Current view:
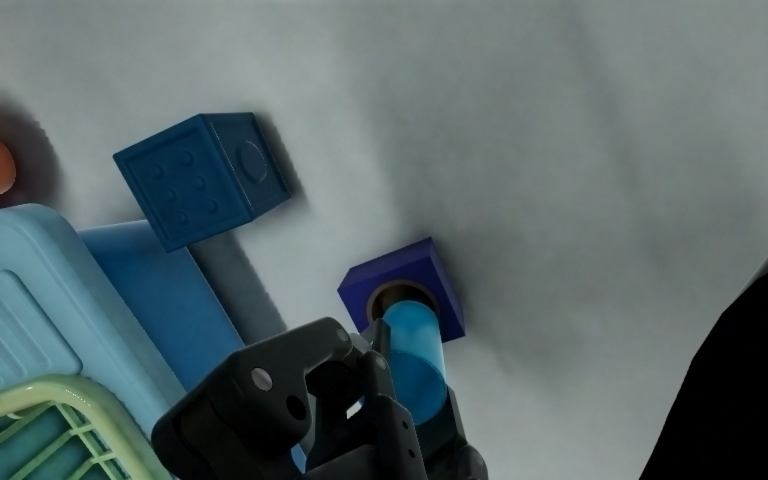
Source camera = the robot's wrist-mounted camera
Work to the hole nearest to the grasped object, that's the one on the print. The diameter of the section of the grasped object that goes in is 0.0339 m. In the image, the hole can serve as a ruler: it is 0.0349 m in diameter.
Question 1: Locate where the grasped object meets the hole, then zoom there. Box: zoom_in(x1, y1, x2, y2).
zoom_in(350, 230, 520, 400)
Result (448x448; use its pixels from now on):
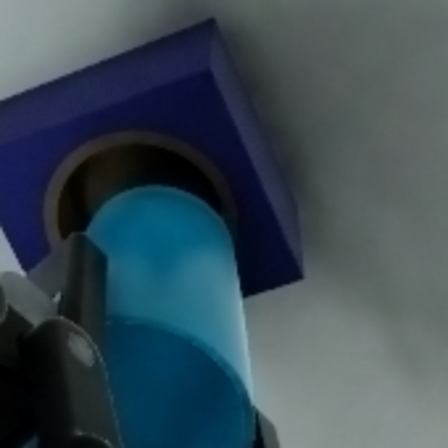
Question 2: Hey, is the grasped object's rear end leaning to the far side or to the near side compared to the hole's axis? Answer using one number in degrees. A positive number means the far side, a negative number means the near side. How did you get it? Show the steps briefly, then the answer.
Leading end at [159, 249]
50 mm back along its center line: [131, 408]
If it were straight, that would be at [135, 400]
The difference has a component of 8.5 px to the far side
At about 5.08 px/mm, that's 8.5 / 5.08 = 1.7 mm
Its rear end leans asin(1.7 / 50) = 2° that way, so its leading end points to the near side
Answer: 2
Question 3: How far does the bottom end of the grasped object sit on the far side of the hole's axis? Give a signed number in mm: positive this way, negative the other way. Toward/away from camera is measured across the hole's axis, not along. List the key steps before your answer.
Leading end at [159, 249], hole at [139, 220]
Gap along the axis ≈ 0.8 mm
Pushed straight in, it lands at [159, 247]
Its miss has a component of 22.3 px to the far side
Scale that way ≈ 4.26 px/mm
Offset = 22.3 / 4.26 = 5.2 mm
Answer: 5.2
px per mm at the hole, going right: 4.8
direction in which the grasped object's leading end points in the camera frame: [0.15, -0.33, 0.93]
